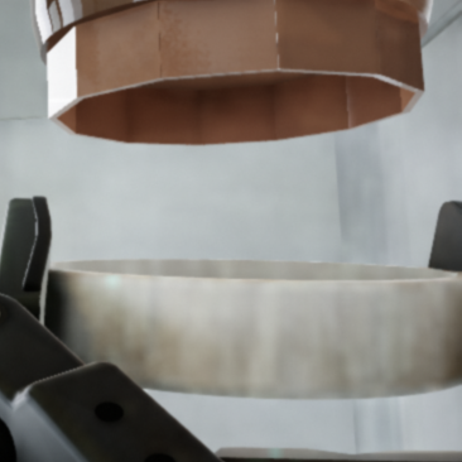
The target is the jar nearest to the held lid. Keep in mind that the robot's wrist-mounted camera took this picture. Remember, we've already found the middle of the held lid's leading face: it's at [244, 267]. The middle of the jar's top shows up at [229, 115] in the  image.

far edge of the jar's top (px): [231, 144]
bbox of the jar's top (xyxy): [52, 69, 421, 145]
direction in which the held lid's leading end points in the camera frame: [0.01, -1.00, 0.06]
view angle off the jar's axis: 79°
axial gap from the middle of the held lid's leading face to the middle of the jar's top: 28 mm
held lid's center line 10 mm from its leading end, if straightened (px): [247, 325]
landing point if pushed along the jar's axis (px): [235, 109]

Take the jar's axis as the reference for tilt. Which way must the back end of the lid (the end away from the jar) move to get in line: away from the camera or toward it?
Toward it

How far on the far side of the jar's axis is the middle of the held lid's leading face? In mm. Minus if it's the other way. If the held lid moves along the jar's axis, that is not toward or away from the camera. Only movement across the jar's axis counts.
-5

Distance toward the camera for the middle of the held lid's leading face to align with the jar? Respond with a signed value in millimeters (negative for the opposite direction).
-5

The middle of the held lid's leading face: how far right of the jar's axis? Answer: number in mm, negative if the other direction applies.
1

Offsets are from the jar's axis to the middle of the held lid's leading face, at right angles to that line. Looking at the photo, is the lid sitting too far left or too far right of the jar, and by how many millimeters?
Too far right, 1 mm
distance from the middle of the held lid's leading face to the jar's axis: 5 mm
